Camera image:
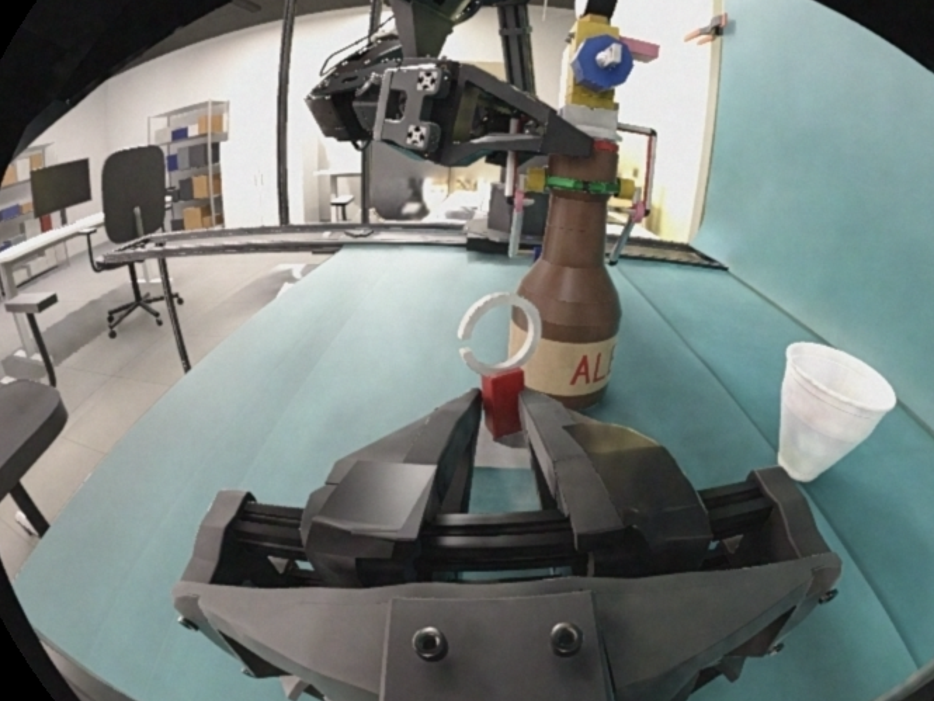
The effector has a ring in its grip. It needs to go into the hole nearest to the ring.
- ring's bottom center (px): (505, 428)
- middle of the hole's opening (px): (526, 439)
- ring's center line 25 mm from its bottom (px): (502, 376)
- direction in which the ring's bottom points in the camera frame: [0.02, 0.90, 0.44]
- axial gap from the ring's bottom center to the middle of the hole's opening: 8 mm
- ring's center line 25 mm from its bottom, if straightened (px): (508, 376)
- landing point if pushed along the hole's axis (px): (504, 442)
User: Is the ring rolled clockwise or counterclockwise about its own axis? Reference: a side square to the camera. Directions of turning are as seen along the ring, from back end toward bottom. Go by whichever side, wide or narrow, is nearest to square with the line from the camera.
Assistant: counterclockwise
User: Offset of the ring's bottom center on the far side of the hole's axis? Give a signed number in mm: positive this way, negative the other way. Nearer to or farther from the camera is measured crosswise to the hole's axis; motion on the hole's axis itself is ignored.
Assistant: -3
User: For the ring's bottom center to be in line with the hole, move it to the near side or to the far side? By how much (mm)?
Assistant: 3 mm to the far side
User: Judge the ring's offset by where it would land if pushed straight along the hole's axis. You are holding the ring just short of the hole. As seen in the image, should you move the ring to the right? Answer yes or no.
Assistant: Yes
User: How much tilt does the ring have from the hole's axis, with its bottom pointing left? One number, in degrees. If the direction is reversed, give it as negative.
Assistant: -5
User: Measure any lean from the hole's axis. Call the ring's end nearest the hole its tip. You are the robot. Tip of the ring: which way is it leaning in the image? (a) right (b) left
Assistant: a
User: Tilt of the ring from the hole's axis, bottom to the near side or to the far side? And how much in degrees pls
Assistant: 0 degrees
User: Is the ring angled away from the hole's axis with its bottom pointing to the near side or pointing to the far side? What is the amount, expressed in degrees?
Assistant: 0 degrees
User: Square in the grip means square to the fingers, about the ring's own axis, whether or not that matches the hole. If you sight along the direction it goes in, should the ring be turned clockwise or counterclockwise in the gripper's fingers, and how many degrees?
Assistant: Clockwise, 24 degrees
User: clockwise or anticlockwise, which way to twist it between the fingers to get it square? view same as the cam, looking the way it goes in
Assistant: clockwise
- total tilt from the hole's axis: 5 degrees
